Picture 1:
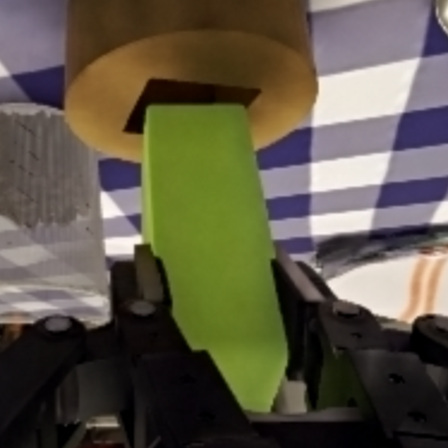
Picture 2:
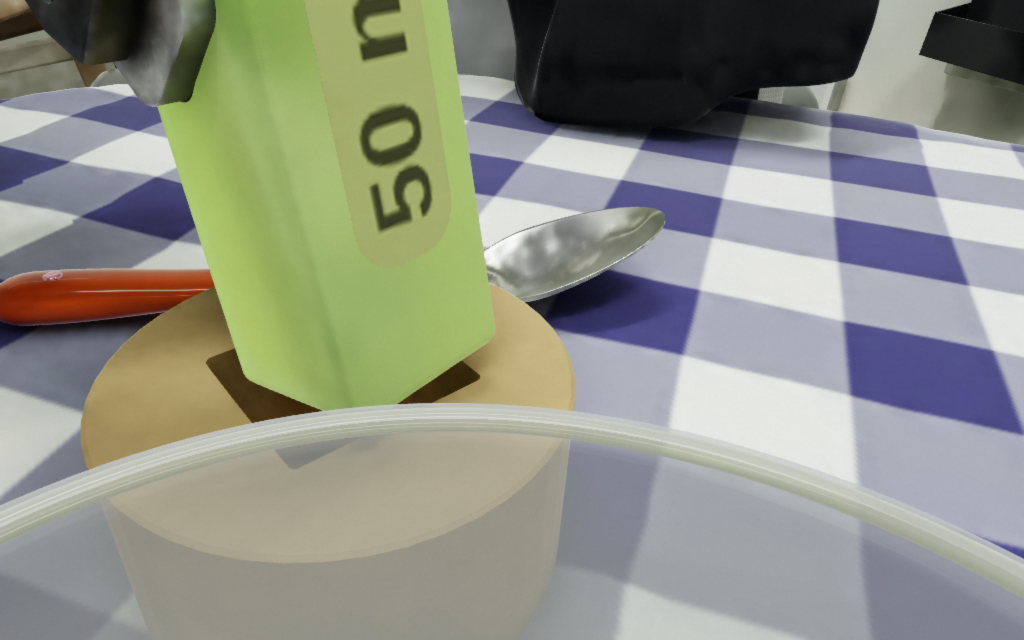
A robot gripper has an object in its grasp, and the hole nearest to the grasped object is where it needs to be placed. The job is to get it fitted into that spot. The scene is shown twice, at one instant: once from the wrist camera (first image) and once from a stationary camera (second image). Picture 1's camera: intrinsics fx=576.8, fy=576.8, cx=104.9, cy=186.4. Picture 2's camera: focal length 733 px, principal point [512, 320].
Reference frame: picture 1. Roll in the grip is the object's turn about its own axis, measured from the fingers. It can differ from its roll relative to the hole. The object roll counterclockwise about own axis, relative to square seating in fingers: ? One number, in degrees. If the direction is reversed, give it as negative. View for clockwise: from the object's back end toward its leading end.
1

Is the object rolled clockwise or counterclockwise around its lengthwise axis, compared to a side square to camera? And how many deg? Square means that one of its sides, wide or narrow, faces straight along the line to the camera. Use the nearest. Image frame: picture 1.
Clockwise, 12°

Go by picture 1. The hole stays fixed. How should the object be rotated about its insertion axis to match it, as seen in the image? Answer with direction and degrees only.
clockwise 11 degrees

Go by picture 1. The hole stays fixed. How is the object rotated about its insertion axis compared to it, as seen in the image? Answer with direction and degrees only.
counterclockwise 11 degrees

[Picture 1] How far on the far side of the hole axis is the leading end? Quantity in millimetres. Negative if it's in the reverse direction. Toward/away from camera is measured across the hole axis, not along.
7.2

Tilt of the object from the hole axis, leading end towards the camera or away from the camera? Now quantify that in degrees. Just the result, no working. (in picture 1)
Away, 11°

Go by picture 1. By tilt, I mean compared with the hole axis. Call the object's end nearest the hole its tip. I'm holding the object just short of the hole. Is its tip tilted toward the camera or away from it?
Away from the camera.

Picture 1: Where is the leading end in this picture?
[189, 131]

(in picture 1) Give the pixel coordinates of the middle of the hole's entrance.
[188, 112]

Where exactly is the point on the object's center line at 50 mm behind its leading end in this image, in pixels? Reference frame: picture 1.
[205, 261]

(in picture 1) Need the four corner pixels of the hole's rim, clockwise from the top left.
[147, 76], [263, 89], [221, 141], [121, 132]

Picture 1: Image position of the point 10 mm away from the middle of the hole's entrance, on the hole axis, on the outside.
[190, 138]

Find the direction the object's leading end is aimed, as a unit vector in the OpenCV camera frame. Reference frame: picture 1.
[0.00, -0.82, 0.58]

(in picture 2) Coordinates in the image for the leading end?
[374, 365]

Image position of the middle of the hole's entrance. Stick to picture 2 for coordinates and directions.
[342, 368]

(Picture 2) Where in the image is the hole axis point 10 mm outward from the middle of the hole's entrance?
[337, 321]

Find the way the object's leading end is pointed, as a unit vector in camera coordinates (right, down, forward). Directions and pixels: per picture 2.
[0.11, 0.89, 0.44]

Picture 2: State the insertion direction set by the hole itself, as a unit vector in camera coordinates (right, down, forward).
[-0.04, 0.84, 0.55]

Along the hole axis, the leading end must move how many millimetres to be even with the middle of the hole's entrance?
3.3 mm

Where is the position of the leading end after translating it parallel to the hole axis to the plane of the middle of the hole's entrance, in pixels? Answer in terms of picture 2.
[376, 380]

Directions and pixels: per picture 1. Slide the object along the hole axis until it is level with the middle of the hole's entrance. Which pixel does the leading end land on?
[189, 122]
